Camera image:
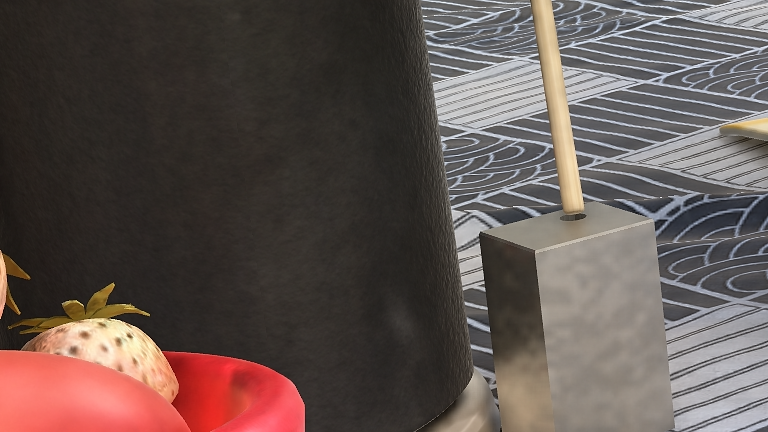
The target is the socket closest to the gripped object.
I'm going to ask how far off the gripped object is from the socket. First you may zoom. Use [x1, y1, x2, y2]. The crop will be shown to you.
[510, 60, 680, 230]
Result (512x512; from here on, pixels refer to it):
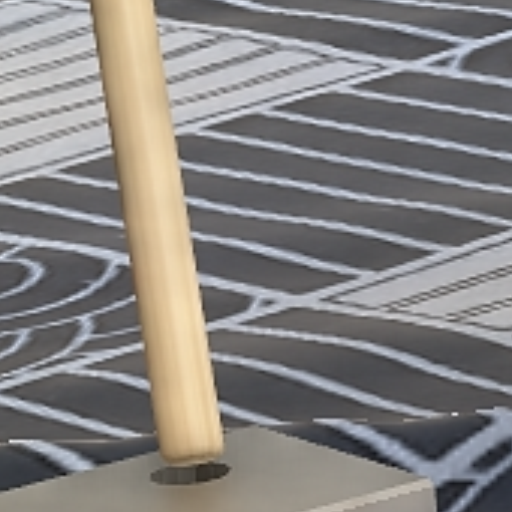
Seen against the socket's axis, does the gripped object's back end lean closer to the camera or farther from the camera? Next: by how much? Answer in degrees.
farther, 26°
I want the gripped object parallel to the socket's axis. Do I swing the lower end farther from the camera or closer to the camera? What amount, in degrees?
farther, 26°
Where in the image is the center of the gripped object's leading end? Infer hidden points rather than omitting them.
(193, 460)
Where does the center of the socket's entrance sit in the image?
(189, 473)
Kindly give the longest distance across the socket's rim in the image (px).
83 px
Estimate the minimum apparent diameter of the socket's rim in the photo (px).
21 px
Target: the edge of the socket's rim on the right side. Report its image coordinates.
(231, 469)
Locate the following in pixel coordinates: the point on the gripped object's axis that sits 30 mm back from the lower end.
(134, 83)
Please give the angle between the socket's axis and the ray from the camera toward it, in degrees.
75°
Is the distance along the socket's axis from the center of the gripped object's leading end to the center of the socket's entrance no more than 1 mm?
yes
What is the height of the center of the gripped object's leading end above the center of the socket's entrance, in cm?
0.10 cm
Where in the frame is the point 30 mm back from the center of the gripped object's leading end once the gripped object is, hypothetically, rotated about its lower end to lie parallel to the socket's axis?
(152, 80)
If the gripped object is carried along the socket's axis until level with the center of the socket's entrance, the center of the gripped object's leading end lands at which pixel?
(195, 472)
